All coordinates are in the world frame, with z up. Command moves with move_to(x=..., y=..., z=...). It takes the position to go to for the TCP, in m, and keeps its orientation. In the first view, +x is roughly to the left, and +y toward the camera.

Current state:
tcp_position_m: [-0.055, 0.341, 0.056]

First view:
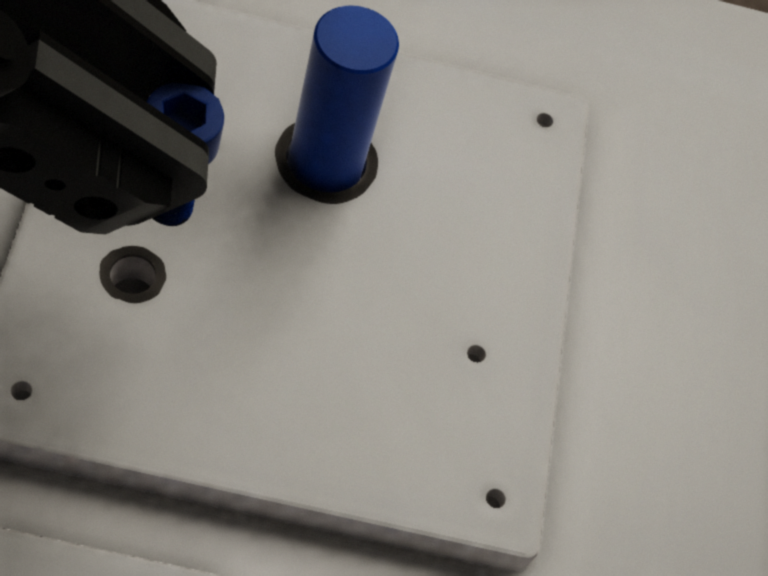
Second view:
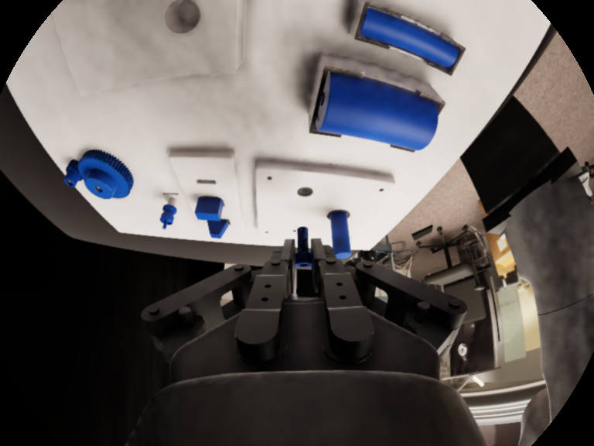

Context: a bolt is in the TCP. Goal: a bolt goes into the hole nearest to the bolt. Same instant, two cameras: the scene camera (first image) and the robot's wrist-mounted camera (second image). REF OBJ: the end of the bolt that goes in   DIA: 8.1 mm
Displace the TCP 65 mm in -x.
move_to(x=-0.120, y=0.341, z=0.056)
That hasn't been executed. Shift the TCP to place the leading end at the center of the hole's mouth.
move_to(x=-0.049, y=0.339, z=0.027)
